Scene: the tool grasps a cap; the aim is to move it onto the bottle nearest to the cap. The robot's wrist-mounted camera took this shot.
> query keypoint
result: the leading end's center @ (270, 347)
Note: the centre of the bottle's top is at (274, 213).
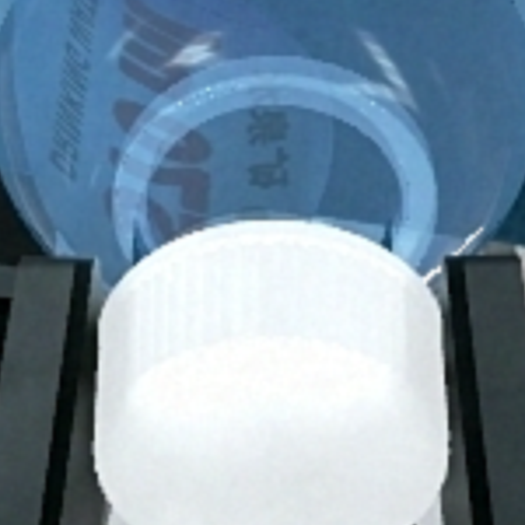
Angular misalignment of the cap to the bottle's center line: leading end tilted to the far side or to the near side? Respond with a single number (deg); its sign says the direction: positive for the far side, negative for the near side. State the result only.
-5.1
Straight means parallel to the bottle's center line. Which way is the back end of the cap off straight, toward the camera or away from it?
Away from the camera, by 5.1°.
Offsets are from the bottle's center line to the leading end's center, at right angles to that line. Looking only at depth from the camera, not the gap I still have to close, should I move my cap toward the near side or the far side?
Toward the near side.
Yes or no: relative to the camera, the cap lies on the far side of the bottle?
Yes
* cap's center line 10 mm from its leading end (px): (271, 429)
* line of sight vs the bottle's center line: 37.4°
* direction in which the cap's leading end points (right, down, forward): [0.01, -0.75, 0.67]
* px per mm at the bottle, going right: 10.3
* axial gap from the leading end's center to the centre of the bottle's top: 17.4 mm
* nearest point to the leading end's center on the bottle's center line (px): (275, 330)
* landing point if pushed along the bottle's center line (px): (270, 229)
